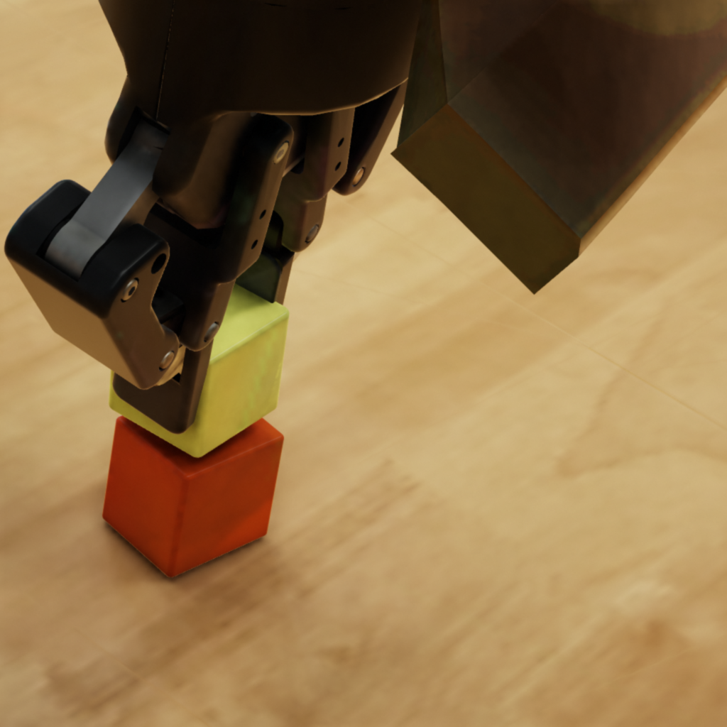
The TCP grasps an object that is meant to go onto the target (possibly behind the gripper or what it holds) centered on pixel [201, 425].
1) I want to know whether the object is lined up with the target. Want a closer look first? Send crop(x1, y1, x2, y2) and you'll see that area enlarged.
crop(0, 220, 340, 560)
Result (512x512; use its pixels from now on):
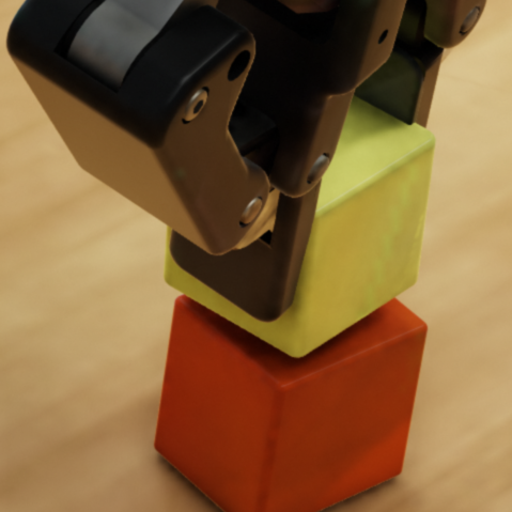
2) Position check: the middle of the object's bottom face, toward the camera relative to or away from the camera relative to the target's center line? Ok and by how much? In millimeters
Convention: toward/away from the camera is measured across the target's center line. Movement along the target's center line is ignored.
1 mm away
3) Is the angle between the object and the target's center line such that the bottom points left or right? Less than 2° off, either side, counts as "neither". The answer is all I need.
right
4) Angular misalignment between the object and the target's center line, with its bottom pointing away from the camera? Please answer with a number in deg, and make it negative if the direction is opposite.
10.2
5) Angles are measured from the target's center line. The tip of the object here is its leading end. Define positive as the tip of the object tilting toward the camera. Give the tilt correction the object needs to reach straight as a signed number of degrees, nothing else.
10.2
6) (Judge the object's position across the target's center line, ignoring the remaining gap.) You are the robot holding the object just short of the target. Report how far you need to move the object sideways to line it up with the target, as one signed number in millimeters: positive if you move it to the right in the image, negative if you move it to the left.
+3 mm
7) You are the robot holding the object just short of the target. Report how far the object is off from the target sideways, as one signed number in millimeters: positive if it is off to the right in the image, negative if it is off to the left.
-3 mm
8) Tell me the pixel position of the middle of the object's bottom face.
(290, 281)
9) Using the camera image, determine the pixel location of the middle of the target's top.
(303, 309)
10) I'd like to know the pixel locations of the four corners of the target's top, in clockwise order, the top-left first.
(171, 294), (324, 234), (433, 325), (280, 389)
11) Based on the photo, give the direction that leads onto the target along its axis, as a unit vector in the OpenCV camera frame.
[-0.16, 0.80, 0.58]
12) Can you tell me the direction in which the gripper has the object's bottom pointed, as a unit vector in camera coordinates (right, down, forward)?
[-0.11, 0.69, 0.72]
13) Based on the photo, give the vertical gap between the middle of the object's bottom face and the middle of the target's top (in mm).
5
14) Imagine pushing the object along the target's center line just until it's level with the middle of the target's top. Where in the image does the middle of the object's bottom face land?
(286, 305)
